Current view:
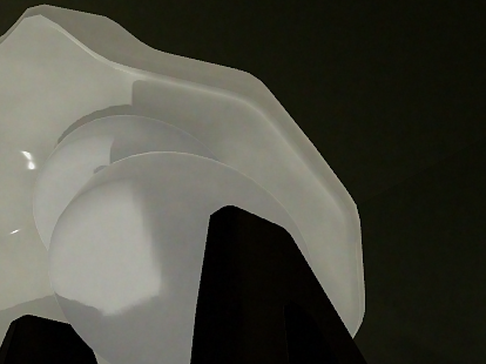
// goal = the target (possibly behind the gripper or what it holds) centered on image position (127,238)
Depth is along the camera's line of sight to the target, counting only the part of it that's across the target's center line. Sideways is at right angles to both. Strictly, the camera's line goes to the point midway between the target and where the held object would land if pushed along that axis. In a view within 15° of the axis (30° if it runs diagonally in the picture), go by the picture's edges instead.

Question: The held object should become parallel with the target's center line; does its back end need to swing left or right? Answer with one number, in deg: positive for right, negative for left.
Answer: 1
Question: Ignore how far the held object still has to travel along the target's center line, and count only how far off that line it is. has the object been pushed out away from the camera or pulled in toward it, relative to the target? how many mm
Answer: pulled in toward the camera, 19 mm
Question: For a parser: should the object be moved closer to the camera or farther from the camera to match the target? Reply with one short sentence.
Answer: It should be moved farther from the camera.
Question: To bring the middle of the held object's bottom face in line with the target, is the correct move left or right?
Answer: left
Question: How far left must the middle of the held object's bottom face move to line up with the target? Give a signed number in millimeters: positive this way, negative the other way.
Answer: 12
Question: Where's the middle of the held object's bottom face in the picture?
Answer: x=190, y=257
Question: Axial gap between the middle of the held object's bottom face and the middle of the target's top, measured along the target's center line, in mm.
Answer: 18 mm
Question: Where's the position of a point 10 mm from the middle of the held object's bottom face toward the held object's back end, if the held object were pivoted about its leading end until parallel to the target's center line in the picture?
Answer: x=173, y=294
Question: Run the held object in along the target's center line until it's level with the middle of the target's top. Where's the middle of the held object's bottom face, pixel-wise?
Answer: x=217, y=198
